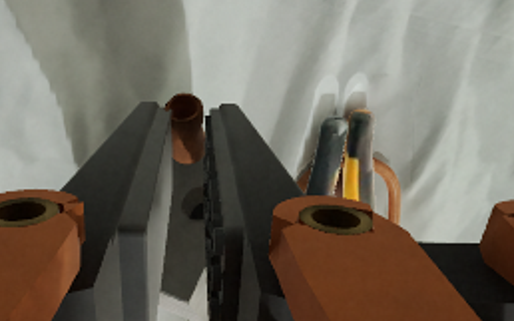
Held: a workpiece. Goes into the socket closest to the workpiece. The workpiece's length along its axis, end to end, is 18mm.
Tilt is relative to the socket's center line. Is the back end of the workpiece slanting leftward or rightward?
It slants rightward.
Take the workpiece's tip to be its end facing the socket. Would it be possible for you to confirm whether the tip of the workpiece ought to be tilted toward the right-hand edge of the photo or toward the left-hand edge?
It ought to be tilted toward the right-hand edge.
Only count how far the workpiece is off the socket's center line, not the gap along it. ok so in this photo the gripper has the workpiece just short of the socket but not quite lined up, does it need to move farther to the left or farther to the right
farther to the left
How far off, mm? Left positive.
-2 mm
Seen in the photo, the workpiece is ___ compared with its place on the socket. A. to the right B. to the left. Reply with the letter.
A
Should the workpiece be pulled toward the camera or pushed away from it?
pulled
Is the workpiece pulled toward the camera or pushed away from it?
pushed
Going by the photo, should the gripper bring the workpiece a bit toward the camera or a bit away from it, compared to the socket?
A bit toward the camera, 3 mm.
